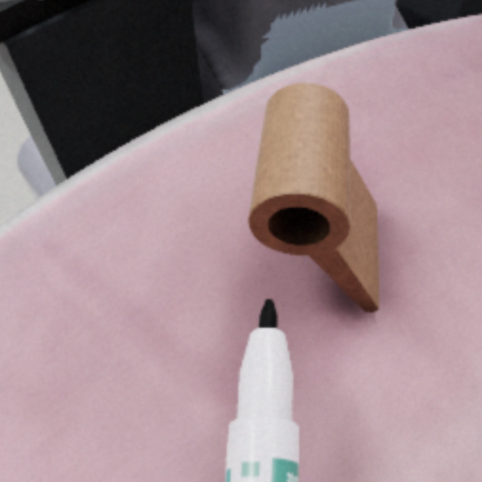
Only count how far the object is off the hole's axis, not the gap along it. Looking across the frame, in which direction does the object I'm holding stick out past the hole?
To the left.
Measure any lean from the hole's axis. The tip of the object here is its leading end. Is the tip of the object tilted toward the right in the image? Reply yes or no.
no
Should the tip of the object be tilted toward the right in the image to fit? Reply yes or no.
yes
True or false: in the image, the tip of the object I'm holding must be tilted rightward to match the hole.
True
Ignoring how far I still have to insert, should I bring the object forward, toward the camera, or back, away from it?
I should bring it forward.
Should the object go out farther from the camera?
No
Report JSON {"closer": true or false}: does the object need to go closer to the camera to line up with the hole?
{"closer": true}
